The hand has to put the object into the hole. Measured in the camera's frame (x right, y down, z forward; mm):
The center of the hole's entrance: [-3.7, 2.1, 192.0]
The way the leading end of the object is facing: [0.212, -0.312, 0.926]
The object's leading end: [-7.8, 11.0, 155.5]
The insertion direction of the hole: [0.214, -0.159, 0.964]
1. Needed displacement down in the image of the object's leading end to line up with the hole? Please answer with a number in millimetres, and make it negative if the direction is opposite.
-2.8

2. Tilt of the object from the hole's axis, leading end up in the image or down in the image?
Up

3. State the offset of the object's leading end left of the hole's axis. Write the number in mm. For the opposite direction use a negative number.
-4.0
